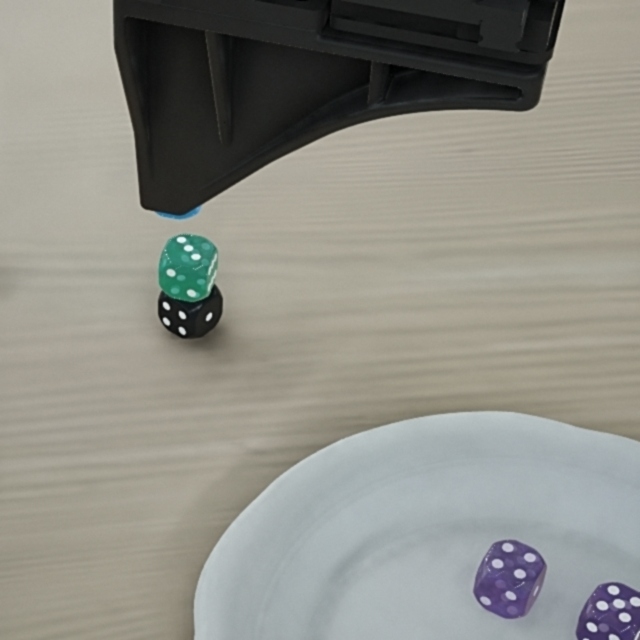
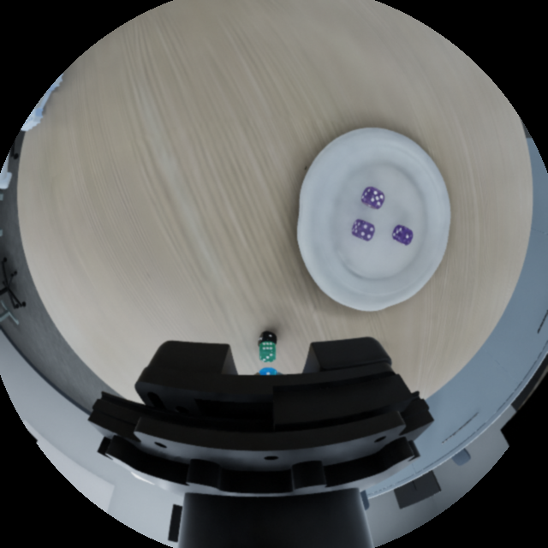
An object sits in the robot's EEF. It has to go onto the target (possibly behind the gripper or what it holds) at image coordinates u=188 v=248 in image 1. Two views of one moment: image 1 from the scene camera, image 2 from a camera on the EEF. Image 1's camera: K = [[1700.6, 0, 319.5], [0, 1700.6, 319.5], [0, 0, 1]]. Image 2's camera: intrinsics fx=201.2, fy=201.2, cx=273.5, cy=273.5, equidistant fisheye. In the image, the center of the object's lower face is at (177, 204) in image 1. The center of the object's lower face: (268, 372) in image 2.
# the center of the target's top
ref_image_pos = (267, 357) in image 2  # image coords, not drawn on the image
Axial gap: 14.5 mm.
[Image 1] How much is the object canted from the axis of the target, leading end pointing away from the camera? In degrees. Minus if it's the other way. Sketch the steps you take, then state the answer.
If it were straight, the object would be seen about 52° from end-on
It's seen about 52° from end-on
Its tail end leans 52 - 52 = 0°
Answer: 0
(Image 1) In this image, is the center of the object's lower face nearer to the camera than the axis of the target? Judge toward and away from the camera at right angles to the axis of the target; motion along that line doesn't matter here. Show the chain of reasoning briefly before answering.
Image 1: leading end at (177, 204), target at (188, 248)
Image 2: leading end at (268, 372), target at (267, 357)
Let g be the gap along the axis, d the offset away from image 1's camera, and s the offset to the right in image 1
s ≈ -3.2 mm
In image 1 it looks 11.8 mm out along the axis: 0.77 g + 0.64 d = 11.8
In image 2 it looks -0.2 mm across the axis (right is positive): -0.96 d - 0.27 s = -0.2
Solving: g = 14.4 mm, d = 1.1 mm
Answer: No
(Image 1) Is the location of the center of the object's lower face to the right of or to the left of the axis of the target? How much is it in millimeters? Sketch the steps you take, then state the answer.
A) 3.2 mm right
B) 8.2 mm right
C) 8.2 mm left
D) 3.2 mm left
Leading end at (177, 204), target at (188, 248)
Gap along the axis ≈ 14.5 mm
Pushed straight on, it lands at (177, 245)
Its miss has a component of 11.6 px to the left
Scale that way ≈ 3.61 px/mm
Offset = 11.6 / 3.61 = 3.2 mm
Answer: D
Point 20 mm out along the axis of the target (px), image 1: (189, 191)
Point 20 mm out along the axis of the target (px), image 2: (268, 374)
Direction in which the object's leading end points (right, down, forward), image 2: [-0.04, -0.37, 0.93]
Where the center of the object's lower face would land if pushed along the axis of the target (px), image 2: (267, 360)
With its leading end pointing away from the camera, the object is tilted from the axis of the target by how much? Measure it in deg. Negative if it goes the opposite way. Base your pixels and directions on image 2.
-1
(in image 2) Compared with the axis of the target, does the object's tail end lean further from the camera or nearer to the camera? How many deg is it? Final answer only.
Further, 1°
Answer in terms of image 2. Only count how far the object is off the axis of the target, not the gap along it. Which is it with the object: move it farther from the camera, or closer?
Move it closer to the camera, 3.4 mm.
